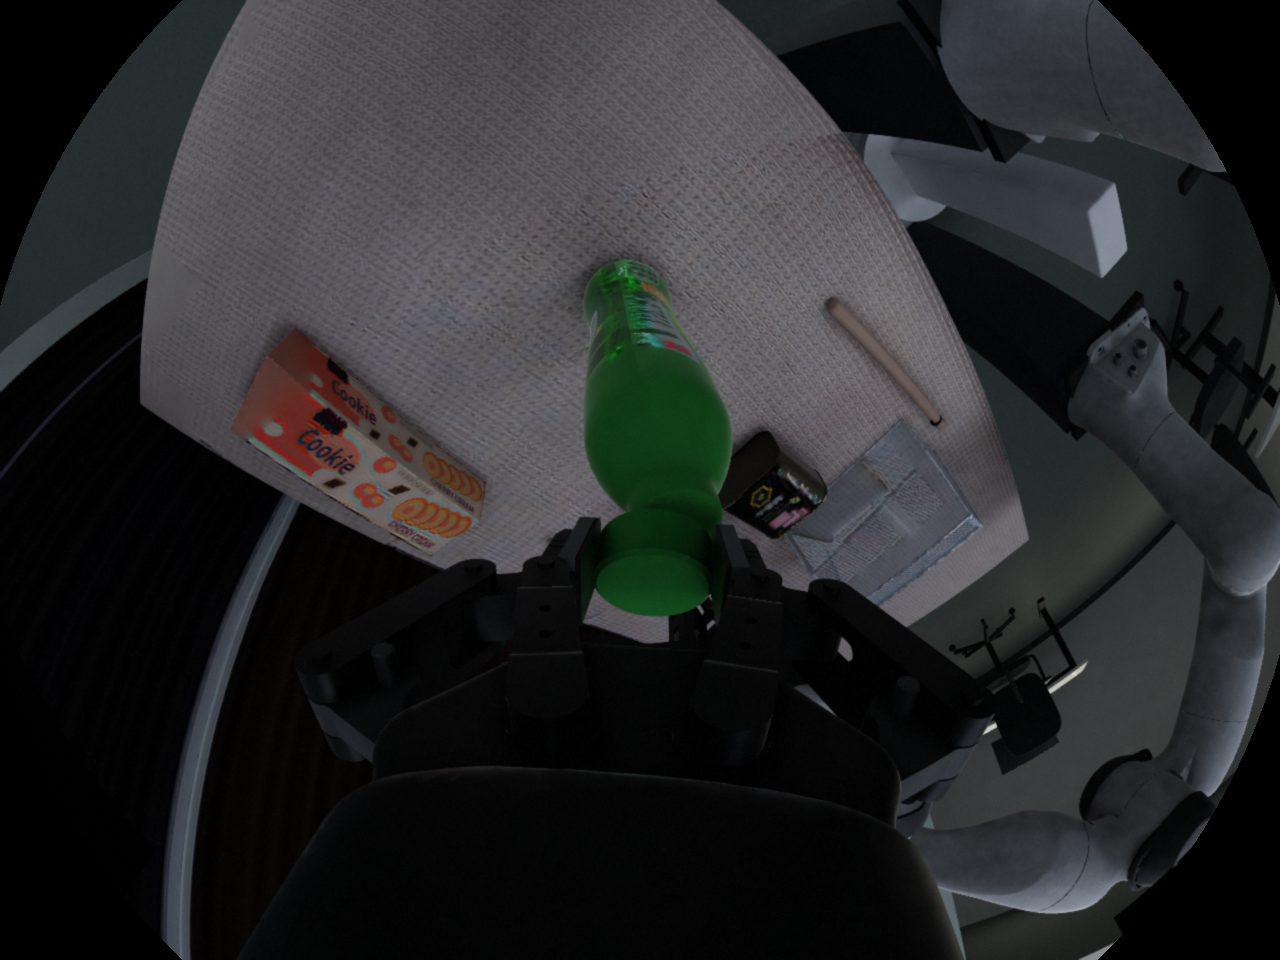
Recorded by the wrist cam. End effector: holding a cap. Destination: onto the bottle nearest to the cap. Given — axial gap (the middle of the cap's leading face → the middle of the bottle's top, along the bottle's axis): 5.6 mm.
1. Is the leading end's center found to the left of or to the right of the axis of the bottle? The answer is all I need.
Left
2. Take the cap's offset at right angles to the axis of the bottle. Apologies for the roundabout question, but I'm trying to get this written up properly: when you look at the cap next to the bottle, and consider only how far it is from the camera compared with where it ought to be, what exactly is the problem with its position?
It's too far from the camera
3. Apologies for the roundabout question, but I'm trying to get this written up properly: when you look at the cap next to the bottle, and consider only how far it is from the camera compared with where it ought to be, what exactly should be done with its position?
Move it closer to the camera
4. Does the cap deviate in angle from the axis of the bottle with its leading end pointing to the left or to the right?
Right
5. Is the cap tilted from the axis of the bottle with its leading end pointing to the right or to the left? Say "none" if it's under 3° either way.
Right
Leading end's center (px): [655, 547]
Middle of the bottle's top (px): [678, 526]
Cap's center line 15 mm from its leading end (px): [652, 582]
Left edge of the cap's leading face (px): [600, 549]
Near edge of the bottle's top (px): [672, 494]
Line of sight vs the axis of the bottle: 49°
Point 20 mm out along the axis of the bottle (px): [687, 571]
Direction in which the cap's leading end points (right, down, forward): [0.08, -0.69, 0.72]
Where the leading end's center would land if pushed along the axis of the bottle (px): [653, 535]
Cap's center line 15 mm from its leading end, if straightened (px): [660, 581]
